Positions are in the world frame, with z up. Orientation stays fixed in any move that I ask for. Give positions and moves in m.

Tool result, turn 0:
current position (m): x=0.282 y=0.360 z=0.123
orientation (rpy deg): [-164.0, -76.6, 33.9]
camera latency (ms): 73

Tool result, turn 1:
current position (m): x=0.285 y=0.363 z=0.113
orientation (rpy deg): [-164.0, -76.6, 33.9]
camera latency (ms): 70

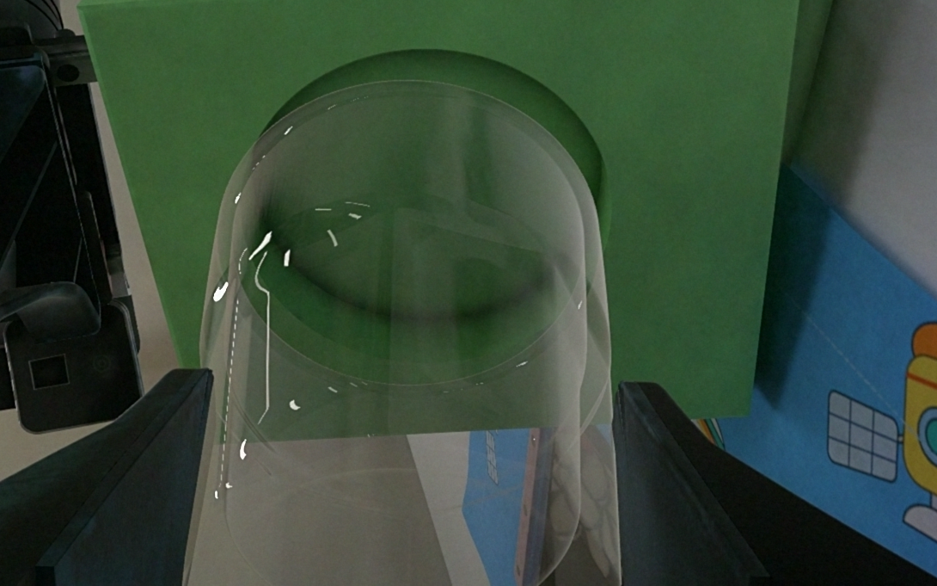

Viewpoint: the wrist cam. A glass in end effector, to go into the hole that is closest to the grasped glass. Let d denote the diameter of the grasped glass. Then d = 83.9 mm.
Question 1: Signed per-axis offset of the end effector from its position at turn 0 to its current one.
x=0.003 y=0.003 z=-0.010

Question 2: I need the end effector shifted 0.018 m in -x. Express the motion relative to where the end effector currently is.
x=-0.018 y=0.000 z=0.000
